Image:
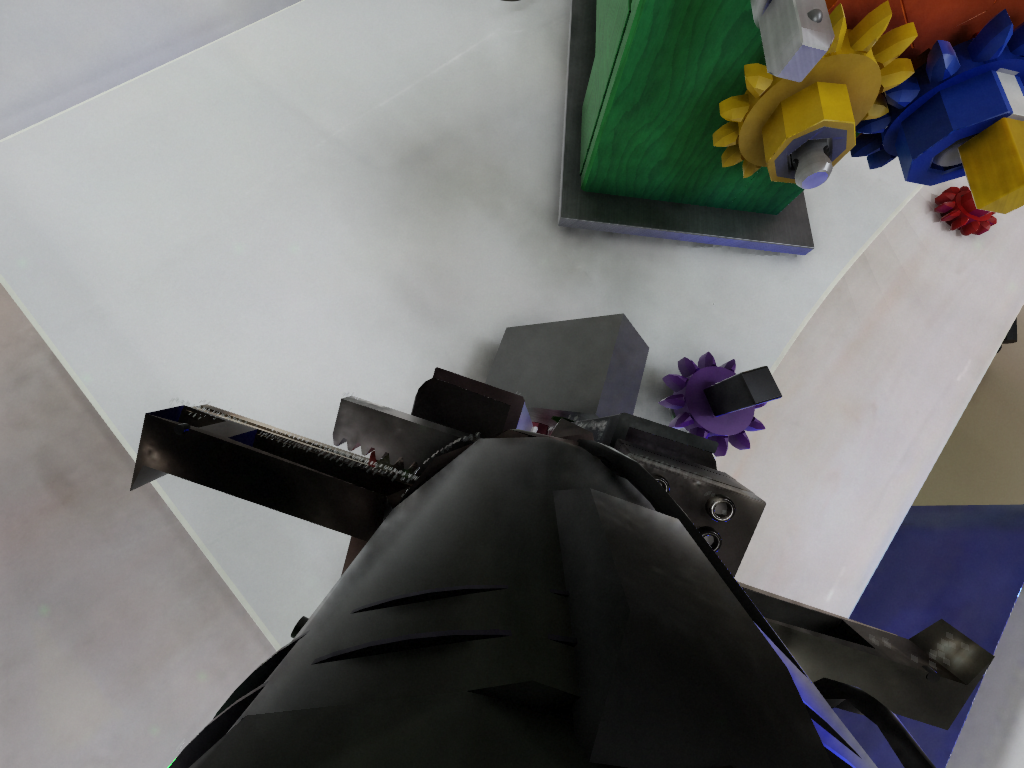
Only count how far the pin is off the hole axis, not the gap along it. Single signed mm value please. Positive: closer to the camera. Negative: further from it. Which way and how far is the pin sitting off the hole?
-13.2

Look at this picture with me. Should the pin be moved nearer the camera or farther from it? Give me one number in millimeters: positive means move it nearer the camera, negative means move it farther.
+13.2 mm

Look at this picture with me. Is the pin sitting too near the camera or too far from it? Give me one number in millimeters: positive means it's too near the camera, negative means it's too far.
-13.2 mm

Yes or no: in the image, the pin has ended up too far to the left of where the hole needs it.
Yes
